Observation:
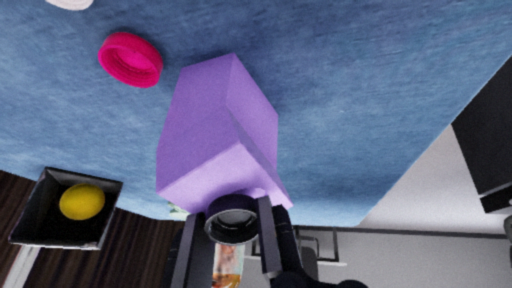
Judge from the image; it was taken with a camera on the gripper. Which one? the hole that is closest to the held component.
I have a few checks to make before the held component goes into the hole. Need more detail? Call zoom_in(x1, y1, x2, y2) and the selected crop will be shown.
zoom_in(170, 120, 290, 240)
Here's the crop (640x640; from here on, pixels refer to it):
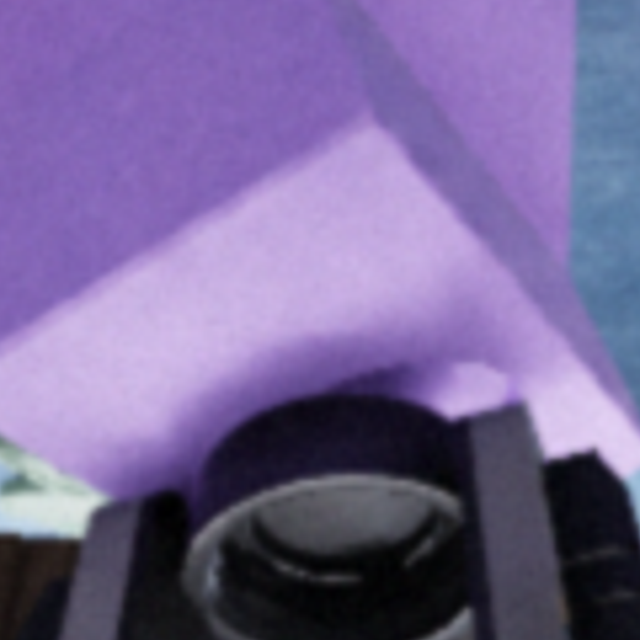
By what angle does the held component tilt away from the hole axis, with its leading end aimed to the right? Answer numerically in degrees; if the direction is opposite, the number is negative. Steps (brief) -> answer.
Leading end at [344, 488]
10 mm back along its center line: [345, 577]
If it were straight, that would be at [369, 579]
The difference has a component of 22.6 px to the left
At about 11.12 px/mm, that's 22.6 / 11.12 = 2.0 mm
Its rear end leans asin(2.0 / 10) = 12° that way, so its leading end points to the right
Answer: 12
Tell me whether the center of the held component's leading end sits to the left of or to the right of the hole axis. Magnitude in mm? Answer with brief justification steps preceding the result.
Leading end at [344, 488], hole at [392, 457]
Gap along the axis ≈ 3.3 mm
Pushed straight in, it lands at [336, 460]
Its miss has a component of 53.9 px to the left
Scale that way ≈ 10.03 px/mm
Offset = 53.9 / 10.03 = 5.4 mm
Answer: left, 5.4 mm
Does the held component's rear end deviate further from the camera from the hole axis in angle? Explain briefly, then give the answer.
If it were straight, the held component would be seen about 58° from end-on
It's seen about 51° from end-on
Its rear end leans 58 - 51 = 7° nearer to the camera, so its leading end points further from the camera
Answer: no
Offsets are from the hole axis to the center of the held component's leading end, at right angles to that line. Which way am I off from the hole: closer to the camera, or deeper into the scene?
Closer to the camera.
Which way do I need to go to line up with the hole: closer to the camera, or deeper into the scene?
Deeper into the scene.
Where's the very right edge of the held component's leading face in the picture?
[490, 463]
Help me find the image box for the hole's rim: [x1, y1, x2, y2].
[246, 360, 529, 544]
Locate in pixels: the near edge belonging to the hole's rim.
[368, 371]
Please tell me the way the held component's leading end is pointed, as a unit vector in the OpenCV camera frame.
[-0.09, -0.57, 0.82]
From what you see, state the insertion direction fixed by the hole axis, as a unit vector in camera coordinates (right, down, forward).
[-0.30, -0.63, 0.72]
